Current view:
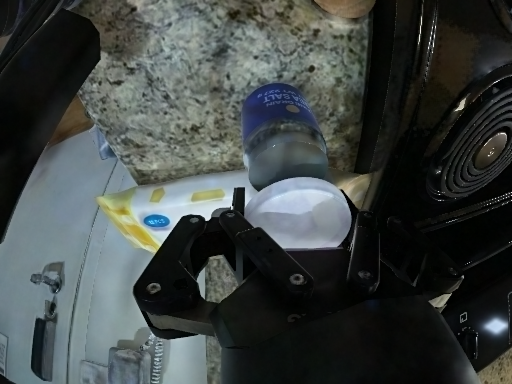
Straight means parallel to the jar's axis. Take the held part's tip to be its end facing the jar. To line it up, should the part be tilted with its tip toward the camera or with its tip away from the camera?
Tilt it 12° with its tip toward the camera.
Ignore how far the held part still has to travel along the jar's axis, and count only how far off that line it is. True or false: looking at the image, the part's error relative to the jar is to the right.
False
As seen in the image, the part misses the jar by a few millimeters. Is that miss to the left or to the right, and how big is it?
To the left, 2.8 mm
